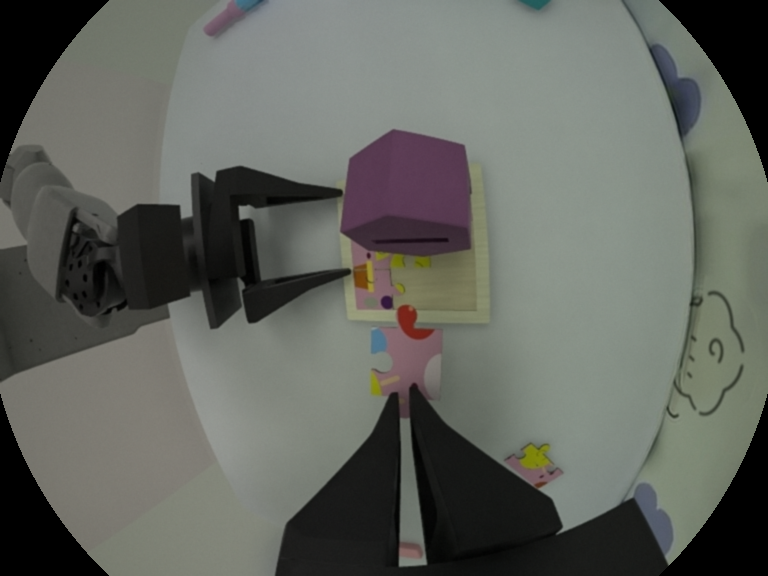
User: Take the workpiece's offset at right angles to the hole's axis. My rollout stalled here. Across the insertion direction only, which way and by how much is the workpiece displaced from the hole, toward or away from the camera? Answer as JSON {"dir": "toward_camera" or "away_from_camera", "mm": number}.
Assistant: {"dir": "toward_camera", "mm": 3}
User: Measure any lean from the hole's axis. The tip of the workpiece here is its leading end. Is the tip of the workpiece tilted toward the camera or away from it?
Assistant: toward
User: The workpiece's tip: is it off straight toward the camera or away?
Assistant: Toward, by 3°.
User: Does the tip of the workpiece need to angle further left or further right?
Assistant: Further right
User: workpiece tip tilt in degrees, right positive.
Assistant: -4
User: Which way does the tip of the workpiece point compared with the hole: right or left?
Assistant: Left
